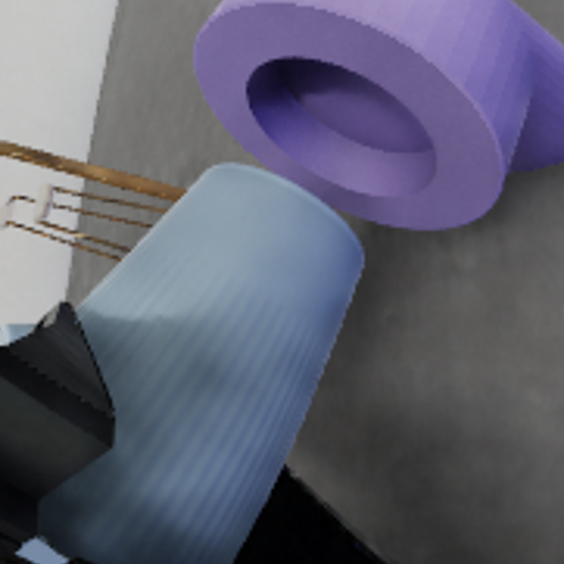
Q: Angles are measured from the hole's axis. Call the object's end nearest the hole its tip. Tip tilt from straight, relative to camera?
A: 2° away from the camera.

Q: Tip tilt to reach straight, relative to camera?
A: 2° toward the camera.

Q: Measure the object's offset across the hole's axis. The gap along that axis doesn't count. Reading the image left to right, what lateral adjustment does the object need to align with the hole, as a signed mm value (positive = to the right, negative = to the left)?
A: +1.5 mm

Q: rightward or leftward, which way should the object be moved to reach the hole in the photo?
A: rightward

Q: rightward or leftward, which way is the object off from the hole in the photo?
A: leftward

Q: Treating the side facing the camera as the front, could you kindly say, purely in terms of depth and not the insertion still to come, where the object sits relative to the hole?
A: Behind it

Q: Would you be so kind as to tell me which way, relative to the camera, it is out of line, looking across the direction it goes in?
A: Away from the camera

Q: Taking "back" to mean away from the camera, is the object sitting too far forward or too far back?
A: too far back
